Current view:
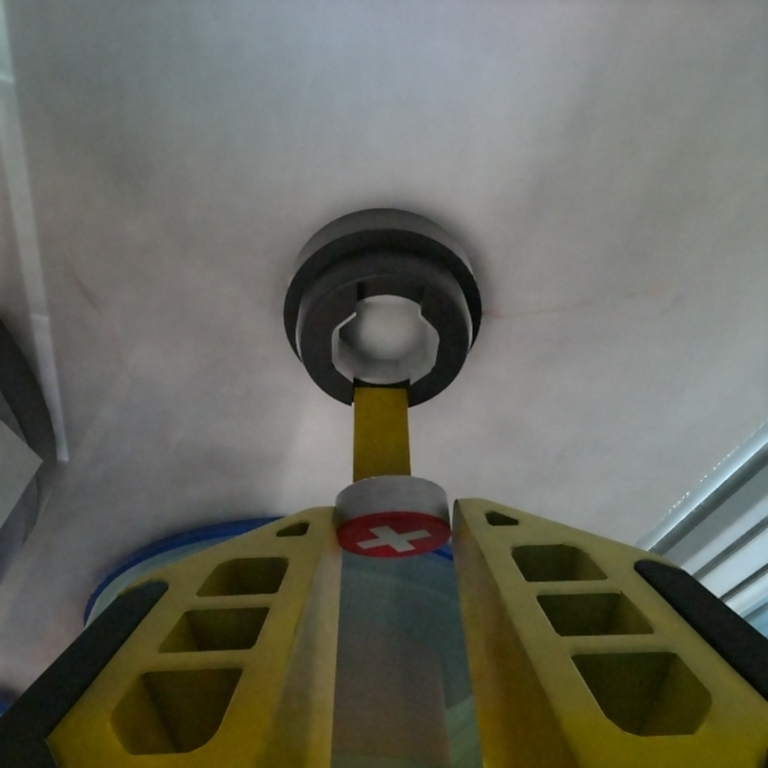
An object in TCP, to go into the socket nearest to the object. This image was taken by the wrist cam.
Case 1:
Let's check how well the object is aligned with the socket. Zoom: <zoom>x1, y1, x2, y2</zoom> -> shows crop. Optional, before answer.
<zoom>240, 220, 650, 630</zoom>
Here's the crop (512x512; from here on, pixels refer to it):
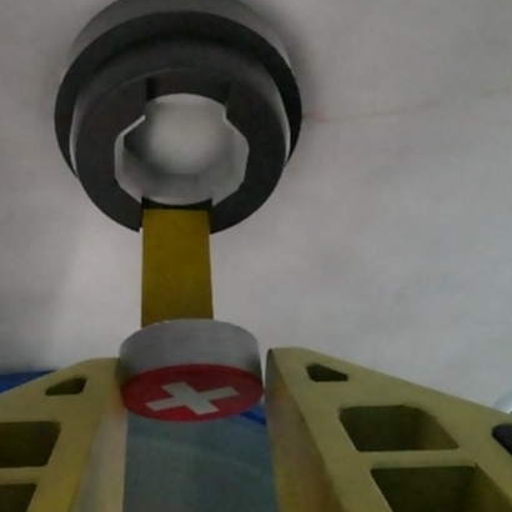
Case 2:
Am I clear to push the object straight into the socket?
Not yet. Tilt the object's back end 13° toward the camera, pivoting on its leading end. Move the object 0.9 mm right and 9.7 mm toward the camera. Then slide it straight in.
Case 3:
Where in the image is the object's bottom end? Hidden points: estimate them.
(189,349)
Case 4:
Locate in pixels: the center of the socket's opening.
(181,155)
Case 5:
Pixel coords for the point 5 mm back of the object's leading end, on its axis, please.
(190,379)
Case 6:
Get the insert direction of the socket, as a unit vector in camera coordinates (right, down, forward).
[-0.04, -0.64, 0.76]
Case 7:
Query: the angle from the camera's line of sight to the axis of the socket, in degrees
36
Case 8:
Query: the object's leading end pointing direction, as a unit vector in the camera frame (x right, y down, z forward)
[-0.04, -0.80, 0.59]
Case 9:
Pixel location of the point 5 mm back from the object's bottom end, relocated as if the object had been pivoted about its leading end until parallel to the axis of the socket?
(190,375)
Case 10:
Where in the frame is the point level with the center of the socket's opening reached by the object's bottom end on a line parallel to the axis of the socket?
(179,194)
